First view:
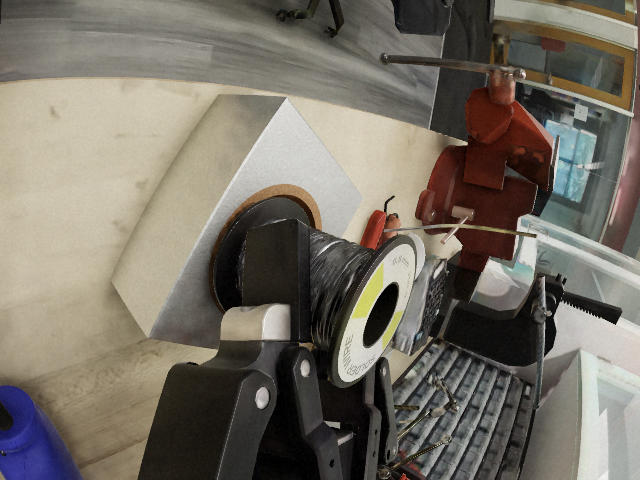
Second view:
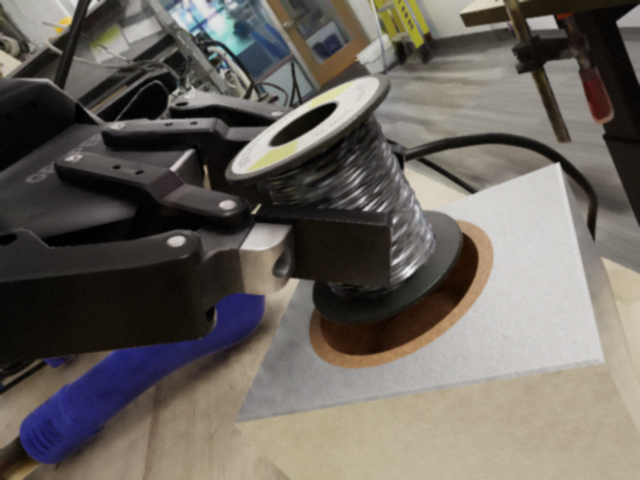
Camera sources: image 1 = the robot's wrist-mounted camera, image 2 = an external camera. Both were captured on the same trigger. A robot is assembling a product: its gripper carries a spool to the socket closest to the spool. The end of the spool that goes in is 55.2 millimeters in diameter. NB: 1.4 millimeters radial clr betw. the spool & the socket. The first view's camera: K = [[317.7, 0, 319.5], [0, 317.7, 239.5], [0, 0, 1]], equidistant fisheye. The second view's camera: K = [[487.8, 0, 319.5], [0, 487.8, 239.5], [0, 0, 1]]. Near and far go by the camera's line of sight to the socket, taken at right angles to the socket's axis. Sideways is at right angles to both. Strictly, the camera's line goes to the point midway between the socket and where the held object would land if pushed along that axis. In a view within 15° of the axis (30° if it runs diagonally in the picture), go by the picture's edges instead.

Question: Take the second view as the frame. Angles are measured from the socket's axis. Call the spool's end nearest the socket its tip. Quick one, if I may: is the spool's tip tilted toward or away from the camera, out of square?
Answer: Away
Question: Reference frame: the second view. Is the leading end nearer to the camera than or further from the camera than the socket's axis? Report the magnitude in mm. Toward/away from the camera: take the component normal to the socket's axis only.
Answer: 7.5 mm further
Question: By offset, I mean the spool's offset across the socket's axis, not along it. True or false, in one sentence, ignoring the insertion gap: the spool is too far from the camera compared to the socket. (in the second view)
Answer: True, it is too far from the camera.
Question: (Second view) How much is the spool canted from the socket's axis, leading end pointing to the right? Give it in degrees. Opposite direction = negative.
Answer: -3
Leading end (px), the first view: (266, 261)
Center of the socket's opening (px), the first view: (272, 257)
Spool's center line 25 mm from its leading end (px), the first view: (312, 283)
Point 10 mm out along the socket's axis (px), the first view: (288, 266)
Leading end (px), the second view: (384, 264)
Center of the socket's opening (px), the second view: (393, 285)
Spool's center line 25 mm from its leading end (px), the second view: (350, 206)
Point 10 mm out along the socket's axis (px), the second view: (378, 263)
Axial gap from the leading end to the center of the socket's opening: 4.1 mm
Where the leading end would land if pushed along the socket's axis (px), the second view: (390, 273)
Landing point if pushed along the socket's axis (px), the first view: (260, 257)
